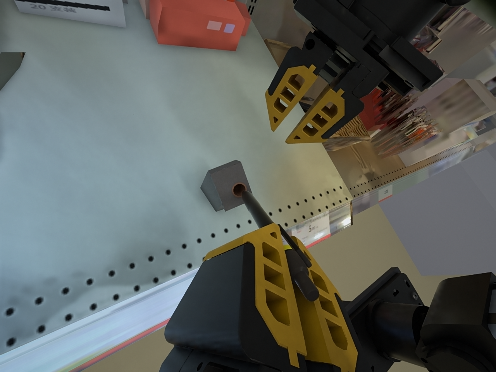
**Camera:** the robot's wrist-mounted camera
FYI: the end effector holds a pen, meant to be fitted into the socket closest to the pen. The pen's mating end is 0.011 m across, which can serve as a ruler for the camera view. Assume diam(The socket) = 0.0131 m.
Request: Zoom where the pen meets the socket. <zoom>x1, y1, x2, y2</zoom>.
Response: <zoom>190, 140, 290, 240</zoom>
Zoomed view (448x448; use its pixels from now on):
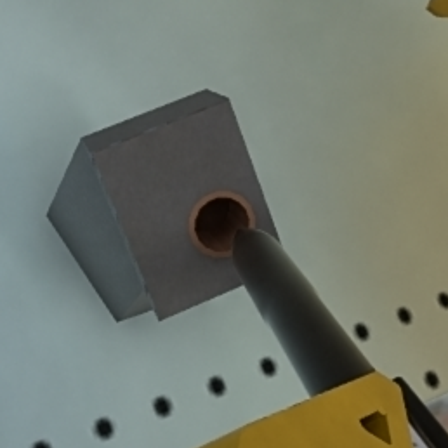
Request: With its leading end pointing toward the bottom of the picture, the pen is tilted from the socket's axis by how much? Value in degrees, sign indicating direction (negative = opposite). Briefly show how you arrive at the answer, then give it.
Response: Leading end at [242, 234]
50 mm back along its center line: [294, 309]
If it were straight, that would be at [306, 296]
The difference has a component of 12.9 px toward the bottom of the picture
At about 5.22 px/mm, that's 12.9 / 5.22 = 2.5 mm
Its tail end leans asin(2.5 / 50) = 3° that way, so its leading end points toward the top of the picture
So: -3
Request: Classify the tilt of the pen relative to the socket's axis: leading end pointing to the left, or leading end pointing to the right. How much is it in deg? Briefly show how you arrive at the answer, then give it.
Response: Leading end at [242, 234]
50 mm back along its center line: [294, 309]
If it were straight, that would be at [306, 296]
The difference has a component of 12.3 px to the left
At about 5.23 px/mm, that's 12.3 / 5.23 = 2.4 mm
Its tail end leans asin(2.4 / 50) = 3° that way, so its leading end points to the right
So: 3 degrees right
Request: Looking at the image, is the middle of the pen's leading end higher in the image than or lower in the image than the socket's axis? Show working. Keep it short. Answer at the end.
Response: Leading end at [242, 234], socket at [222, 224]
Gap along the axis ≈ 1.2 mm
Pushed straight in, it lands at [240, 233]
Its miss has a component of 9.6 px toward the bottom of the picture
Scale that way ≈ 4.14 px/mm
Offset = 9.6 / 4.14 = 2.3 mm
So: Lower
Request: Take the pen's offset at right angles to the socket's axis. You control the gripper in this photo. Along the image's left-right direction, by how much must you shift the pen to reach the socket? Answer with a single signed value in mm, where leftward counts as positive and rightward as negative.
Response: +4.5 mm
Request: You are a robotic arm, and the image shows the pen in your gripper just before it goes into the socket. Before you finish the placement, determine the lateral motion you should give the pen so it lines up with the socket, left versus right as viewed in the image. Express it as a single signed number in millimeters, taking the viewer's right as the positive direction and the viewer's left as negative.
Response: -4.5 mm
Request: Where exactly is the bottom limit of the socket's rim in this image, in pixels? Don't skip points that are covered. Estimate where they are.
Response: [222, 252]
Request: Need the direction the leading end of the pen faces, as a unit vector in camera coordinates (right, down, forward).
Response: [-0.21, -0.25, 0.95]
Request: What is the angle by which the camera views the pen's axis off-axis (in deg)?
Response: 20
